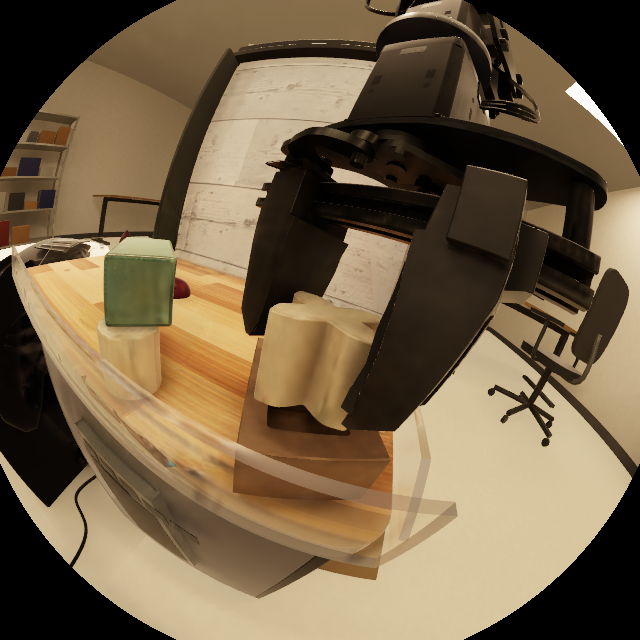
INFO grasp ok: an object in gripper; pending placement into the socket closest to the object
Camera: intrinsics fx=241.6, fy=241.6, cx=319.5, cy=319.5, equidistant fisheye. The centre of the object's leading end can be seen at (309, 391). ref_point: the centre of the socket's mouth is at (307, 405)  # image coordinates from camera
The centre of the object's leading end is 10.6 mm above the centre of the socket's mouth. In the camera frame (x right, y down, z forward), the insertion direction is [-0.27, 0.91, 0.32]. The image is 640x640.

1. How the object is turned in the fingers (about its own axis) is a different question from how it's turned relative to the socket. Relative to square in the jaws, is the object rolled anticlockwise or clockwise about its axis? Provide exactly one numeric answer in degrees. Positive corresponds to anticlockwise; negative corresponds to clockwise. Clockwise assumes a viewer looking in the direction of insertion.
33
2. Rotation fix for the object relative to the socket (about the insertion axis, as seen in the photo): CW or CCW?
CCW
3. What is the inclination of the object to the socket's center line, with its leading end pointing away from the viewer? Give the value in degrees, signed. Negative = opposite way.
0
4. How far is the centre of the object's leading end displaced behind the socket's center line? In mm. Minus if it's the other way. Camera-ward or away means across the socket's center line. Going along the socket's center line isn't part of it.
-6.4
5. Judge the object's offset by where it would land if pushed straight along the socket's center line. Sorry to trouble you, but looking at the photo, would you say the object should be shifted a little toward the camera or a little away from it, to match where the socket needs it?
away
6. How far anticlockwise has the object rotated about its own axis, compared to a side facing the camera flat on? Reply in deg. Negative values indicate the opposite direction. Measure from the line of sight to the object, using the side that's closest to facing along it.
-4
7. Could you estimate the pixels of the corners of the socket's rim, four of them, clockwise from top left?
(269, 378), (336, 388), (351, 436), (266, 427)
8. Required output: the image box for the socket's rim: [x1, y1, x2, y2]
[266, 378, 351, 436]
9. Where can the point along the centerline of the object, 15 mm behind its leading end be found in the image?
(323, 346)
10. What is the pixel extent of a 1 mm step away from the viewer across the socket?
1.9
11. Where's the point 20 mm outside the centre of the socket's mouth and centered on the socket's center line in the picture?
(323, 355)
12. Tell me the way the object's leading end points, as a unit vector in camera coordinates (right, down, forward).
[-0.26, 0.91, 0.33]
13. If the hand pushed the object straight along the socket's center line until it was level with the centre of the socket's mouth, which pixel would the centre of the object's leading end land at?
(300, 417)
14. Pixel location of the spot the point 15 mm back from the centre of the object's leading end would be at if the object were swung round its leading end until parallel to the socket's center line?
(323, 346)
